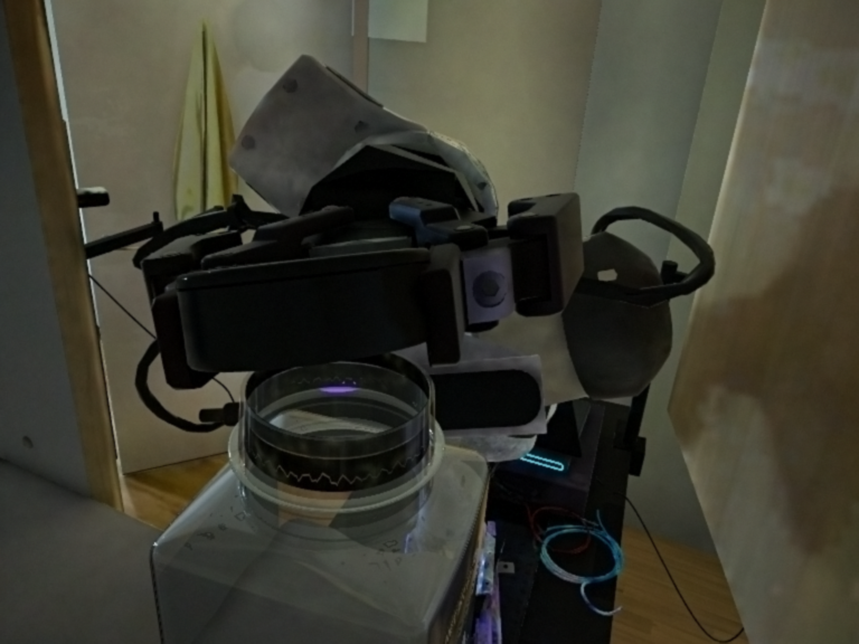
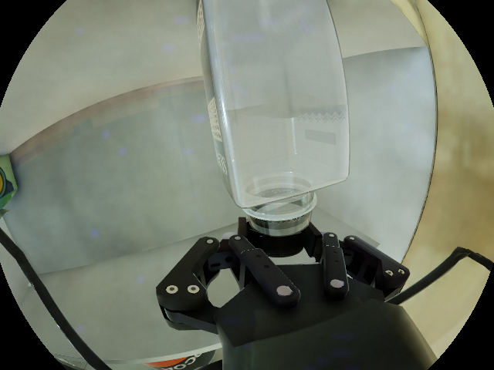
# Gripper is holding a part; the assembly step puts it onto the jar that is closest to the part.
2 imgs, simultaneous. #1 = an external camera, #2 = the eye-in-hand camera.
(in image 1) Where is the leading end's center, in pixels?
[317, 347]
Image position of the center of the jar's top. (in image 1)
[339, 385]
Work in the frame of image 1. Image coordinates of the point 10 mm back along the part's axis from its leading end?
[311, 303]
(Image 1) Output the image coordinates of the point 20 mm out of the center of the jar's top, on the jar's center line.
[339, 313]
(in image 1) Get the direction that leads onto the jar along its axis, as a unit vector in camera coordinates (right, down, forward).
[-0.06, 0.91, 0.42]
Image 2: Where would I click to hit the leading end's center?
[275, 225]
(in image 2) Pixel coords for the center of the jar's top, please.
[280, 217]
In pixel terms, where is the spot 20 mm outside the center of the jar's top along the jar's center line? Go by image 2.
[281, 236]
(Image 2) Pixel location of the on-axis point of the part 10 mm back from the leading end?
[274, 235]
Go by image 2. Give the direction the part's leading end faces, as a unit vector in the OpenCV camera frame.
[0.05, -1.00, -0.06]
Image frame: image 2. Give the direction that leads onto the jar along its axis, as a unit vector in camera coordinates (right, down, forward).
[-0.14, -0.92, -0.37]
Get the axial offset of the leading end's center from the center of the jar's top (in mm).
17.8
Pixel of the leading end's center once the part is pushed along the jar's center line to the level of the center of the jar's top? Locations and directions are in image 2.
[274, 208]
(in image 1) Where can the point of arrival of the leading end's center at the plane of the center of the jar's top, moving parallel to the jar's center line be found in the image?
[317, 415]
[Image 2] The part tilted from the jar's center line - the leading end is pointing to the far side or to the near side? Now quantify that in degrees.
20 degrees to the far side
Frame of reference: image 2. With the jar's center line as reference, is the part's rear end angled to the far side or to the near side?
near side
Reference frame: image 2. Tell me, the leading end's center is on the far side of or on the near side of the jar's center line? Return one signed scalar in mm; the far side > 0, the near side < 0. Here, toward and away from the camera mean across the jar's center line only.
14.0
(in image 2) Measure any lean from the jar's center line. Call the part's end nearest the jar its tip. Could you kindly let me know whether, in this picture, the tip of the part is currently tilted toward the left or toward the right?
The tip is tilted toward the right.
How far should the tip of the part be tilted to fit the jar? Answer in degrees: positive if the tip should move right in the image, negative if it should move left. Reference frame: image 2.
-8°
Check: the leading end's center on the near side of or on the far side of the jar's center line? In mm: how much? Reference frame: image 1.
13.7 mm to the near side
